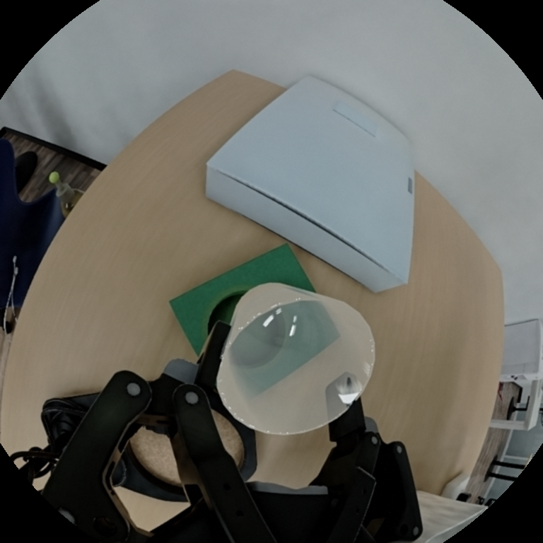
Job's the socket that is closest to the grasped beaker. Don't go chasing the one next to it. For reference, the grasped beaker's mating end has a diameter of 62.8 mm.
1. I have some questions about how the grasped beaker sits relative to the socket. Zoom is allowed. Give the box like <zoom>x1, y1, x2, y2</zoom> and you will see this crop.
<zoom>170, 230, 370, 430</zoom>
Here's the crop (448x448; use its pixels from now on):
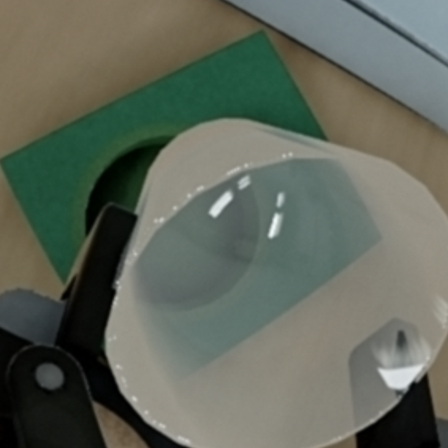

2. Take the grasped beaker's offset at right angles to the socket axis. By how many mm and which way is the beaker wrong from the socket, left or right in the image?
15.7 mm right

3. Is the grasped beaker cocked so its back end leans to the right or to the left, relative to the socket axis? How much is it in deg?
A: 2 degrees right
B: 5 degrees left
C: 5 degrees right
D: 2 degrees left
B

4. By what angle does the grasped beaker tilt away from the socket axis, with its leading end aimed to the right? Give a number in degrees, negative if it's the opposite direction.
5

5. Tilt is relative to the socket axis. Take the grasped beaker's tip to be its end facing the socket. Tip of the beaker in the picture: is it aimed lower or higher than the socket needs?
higher

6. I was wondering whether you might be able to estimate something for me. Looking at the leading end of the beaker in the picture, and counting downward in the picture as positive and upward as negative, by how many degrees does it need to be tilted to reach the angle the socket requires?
+21°

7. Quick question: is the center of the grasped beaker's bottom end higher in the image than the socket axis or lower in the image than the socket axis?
Higher

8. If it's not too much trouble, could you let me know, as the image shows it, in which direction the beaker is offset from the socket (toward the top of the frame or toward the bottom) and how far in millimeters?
Toward the top of the frame, 6.3 mm
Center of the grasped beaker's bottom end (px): [229, 205]
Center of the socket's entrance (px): [174, 223]
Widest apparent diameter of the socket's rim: 178 px
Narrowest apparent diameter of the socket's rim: 174 px
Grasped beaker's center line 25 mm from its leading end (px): [243, 231]
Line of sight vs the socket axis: 10 degrees
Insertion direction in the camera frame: [-0.28, 0.27, 0.92]

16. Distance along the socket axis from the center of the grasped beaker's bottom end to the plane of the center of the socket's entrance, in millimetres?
Can't tell exactly when looking along the axis: probably 14 to 34 mm. A look from the side would settle it.
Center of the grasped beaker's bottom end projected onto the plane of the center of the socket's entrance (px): [216, 207]
